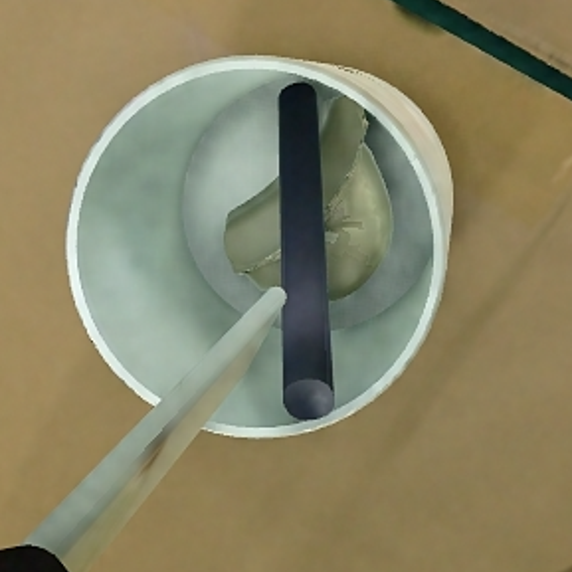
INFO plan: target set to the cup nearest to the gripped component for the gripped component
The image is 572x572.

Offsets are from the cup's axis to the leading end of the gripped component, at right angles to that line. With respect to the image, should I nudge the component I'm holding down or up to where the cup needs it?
up
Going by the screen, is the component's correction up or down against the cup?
The correction is up on the screen.
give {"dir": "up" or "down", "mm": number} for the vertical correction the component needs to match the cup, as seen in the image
{"dir": "up", "mm": 10.2}
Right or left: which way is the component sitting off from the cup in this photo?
right
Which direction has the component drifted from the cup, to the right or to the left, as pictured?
It has drifted to the right.
